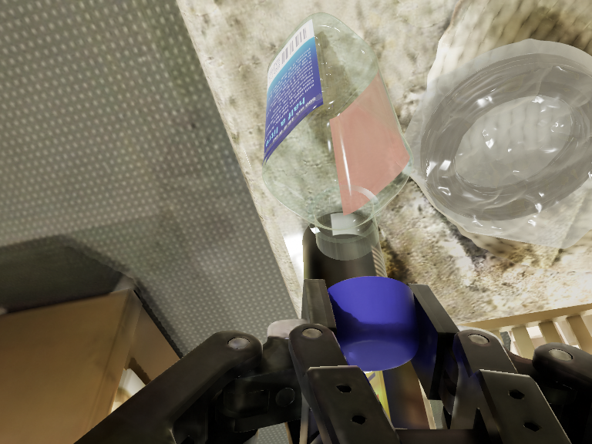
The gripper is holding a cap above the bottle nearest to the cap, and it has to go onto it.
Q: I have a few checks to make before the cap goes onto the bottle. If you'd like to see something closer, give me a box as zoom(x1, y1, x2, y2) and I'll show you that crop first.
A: zoom(190, 174, 460, 444)
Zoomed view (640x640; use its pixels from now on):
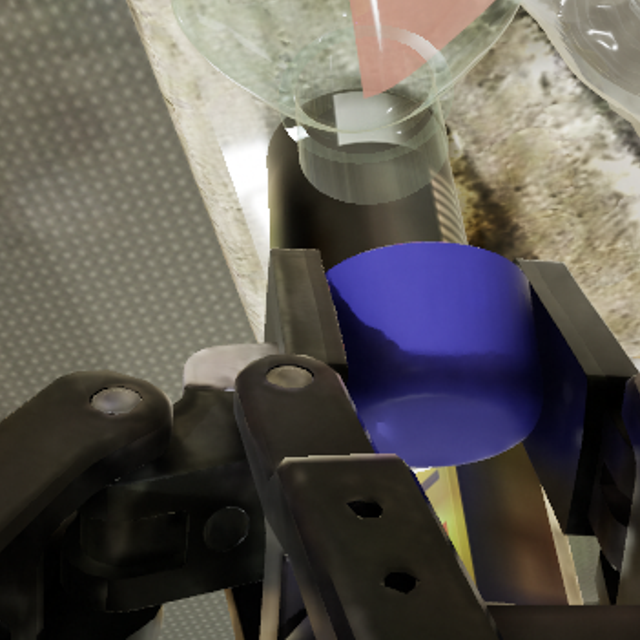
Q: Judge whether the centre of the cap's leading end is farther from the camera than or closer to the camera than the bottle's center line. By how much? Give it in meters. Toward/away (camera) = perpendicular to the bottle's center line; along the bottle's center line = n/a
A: closer, 0.0059 m
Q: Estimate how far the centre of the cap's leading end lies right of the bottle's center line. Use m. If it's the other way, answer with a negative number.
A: +0.0034
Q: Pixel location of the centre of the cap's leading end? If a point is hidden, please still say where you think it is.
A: [418, 298]
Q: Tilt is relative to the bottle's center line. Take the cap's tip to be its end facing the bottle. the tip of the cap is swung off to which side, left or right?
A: right
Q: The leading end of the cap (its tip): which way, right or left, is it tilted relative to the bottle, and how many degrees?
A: Right, 4°
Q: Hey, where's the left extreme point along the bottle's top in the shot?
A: [299, 163]
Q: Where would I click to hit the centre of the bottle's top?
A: [373, 152]
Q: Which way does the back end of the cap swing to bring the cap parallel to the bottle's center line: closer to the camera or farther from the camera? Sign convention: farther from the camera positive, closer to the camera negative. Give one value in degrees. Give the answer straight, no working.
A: -10
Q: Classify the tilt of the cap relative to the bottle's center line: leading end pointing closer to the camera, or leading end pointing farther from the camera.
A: closer
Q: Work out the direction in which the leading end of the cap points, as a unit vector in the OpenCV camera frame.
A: [0.01, -0.78, 0.63]
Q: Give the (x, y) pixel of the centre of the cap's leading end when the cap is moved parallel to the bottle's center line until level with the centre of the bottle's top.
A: [389, 123]
